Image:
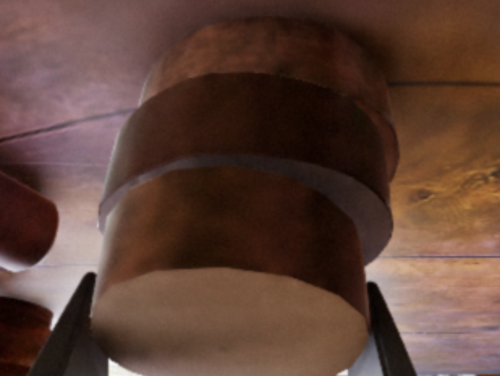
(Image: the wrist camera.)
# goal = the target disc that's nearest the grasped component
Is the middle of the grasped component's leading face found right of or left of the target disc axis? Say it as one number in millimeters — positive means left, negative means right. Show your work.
Leading end at (230, 261), target disc at (249, 243)
Gap along the axis ≈ 7.1 mm
Pushed straight on, it lands at (233, 230)
Its miss has a component of 16.9 px left
Scale that way ≈ 4.71 px/mm
Offset = 16.9 / 4.71 = 3.6 mm
Answer: 3.6

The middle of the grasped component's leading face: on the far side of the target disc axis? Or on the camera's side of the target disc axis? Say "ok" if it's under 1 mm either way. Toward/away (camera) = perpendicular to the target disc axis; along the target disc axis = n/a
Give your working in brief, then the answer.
Leading end at (230, 261), target disc at (249, 243)
Gap along the axis ≈ 7.1 mm
Pushed straight on, it lands at (233, 230)
Its miss has a component of 11.8 px towards the camera
Scale that way ≈ 1.98 px/mm
Offset = 11.8 / 1.98 = 6.0 mm
Answer: Camera's side

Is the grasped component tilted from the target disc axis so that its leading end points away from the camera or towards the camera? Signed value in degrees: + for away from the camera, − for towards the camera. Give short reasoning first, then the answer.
Leading end at (230, 261)
10 mm back along its center line: (228, 306)
If it were straight, that would be at (226, 310)
The difference has a component of 2.6 px towards the camera
At about 1.43 px/mm, that's 2.6 / 1.43 = 1.8 mm
Its tail end leans asin(1.8 / 10) = 10° that way, so its leading end points away from the camera
Answer: 10
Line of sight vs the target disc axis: 66°
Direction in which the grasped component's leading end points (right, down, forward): [0.08, -0.87, 0.48]
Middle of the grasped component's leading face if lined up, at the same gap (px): (247, 273)
